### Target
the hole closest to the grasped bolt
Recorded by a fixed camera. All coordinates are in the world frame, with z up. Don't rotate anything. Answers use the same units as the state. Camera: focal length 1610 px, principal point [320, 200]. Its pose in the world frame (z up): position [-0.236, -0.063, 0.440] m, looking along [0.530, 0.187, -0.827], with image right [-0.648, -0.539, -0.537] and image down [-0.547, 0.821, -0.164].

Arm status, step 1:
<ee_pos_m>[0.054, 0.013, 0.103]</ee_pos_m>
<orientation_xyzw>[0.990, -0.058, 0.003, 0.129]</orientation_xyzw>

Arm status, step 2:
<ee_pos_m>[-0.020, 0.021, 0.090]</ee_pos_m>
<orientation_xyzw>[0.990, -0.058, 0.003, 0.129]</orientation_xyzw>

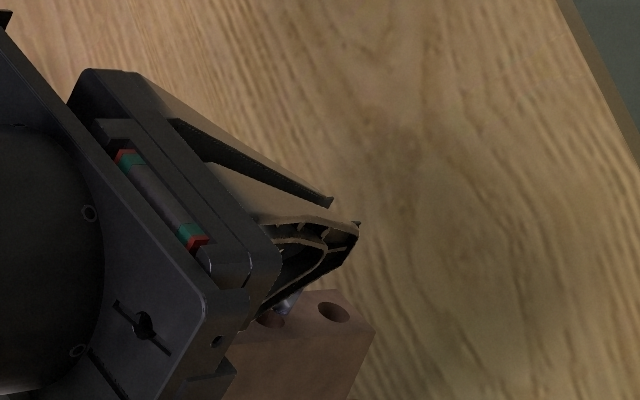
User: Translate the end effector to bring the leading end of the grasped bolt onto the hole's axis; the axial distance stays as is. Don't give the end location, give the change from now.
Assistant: [0.000, 0.001, 0.003]
